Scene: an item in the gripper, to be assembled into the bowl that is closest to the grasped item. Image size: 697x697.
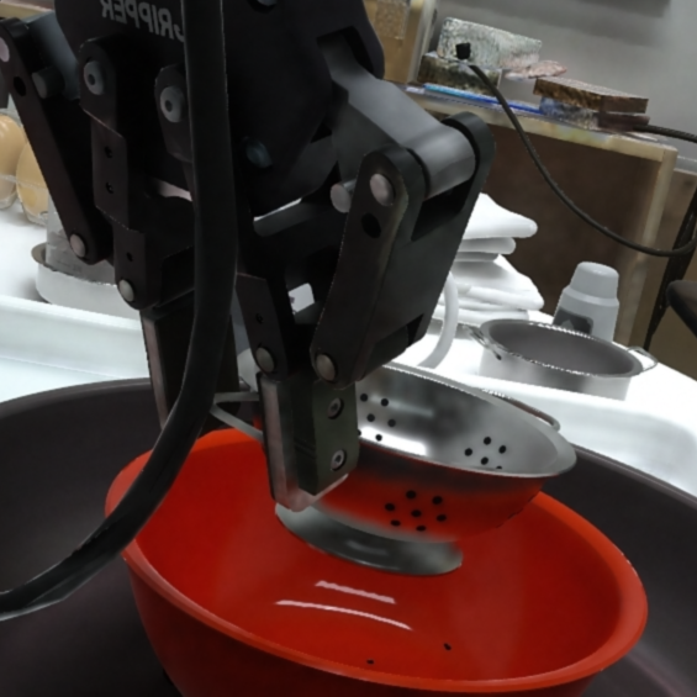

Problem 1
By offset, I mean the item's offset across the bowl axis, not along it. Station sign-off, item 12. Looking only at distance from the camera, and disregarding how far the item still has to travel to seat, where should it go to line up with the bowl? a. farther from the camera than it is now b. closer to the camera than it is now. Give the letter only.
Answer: a
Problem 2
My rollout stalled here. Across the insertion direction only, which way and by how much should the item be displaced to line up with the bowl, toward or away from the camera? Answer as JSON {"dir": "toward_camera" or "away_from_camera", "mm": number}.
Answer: {"dir": "away_from_camera", "mm": 9}
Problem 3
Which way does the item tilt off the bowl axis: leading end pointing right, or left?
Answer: Left
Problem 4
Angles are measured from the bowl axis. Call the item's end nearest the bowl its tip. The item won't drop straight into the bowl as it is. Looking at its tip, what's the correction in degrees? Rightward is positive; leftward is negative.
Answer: +4°
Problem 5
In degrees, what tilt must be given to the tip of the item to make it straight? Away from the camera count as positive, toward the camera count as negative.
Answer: +5°
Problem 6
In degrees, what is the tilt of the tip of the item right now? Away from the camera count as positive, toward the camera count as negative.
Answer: -5°
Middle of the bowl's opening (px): [381, 532]
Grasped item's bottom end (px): [369, 532]
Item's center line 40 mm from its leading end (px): [407, 404]
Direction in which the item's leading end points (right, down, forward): [-0.28, 0.94, 0.19]
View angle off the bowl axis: 65 deg
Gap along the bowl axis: 3 mm
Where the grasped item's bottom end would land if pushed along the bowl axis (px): [366, 543]
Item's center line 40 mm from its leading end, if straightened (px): [397, 405]
